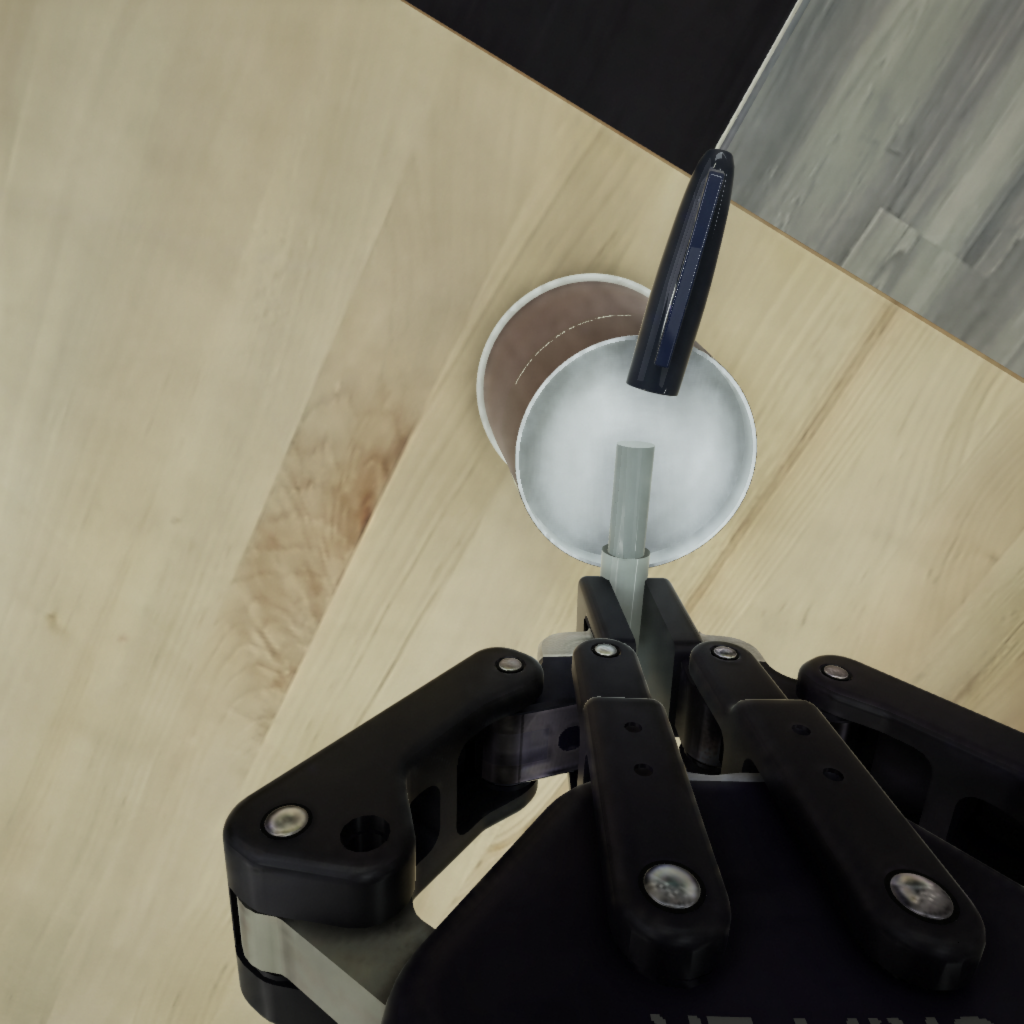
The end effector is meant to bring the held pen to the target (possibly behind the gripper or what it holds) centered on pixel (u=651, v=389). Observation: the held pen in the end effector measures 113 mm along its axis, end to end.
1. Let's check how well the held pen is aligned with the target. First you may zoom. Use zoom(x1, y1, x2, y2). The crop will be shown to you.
zoom(520, 300, 770, 550)
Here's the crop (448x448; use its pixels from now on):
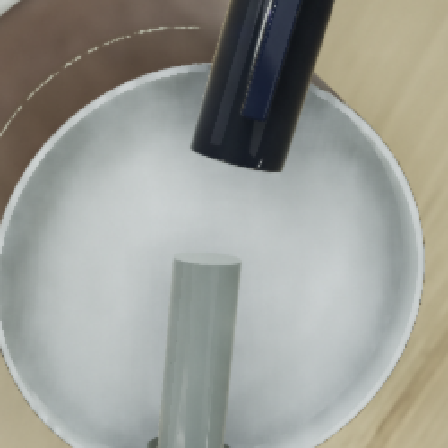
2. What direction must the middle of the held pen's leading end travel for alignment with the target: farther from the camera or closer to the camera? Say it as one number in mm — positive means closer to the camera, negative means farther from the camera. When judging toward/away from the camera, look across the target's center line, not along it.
-3
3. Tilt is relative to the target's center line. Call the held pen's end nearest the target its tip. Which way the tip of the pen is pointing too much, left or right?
It points too much to the left.
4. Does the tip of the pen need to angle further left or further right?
Further right
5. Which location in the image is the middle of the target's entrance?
(235, 160)
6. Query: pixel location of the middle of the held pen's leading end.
(207, 258)
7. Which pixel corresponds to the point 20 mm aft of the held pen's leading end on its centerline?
(194, 403)
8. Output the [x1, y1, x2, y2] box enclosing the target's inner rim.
[196, 150, 274, 171]
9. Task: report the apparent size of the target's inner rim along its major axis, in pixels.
81 px
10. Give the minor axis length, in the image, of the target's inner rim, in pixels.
9 px
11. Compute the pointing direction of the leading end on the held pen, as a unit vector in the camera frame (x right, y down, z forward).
[0.04, -0.96, -0.29]
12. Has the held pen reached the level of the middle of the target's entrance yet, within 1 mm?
No
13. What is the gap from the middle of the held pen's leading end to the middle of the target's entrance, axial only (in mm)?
13 mm
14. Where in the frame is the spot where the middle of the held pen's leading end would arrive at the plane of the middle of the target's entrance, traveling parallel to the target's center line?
(235, 162)
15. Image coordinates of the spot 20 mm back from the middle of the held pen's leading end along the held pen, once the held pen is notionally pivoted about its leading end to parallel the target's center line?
(166, 398)
